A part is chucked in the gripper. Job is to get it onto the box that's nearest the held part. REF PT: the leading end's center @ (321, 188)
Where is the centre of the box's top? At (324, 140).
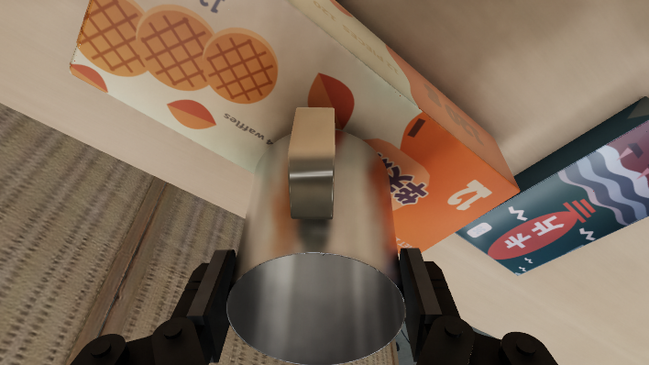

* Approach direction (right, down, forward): [0.01, -0.71, 0.70]
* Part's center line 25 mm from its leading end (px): (320, 218)
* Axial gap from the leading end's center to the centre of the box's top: 12 mm
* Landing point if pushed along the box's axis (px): (321, 174)
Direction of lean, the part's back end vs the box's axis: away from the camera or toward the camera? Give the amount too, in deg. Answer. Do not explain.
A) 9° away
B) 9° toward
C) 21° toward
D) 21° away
B
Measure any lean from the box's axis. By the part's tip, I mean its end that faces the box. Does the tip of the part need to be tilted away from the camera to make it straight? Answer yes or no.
no
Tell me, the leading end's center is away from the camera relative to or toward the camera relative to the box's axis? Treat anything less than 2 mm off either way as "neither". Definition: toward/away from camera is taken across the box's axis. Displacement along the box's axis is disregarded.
Away
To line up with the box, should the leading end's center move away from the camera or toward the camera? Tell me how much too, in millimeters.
23 mm toward
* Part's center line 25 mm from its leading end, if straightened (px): (320, 224)
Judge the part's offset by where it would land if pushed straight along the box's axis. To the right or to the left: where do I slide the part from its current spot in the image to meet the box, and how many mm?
To the right, 1 mm
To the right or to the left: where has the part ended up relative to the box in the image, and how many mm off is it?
To the left, 1 mm
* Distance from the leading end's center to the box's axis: 23 mm
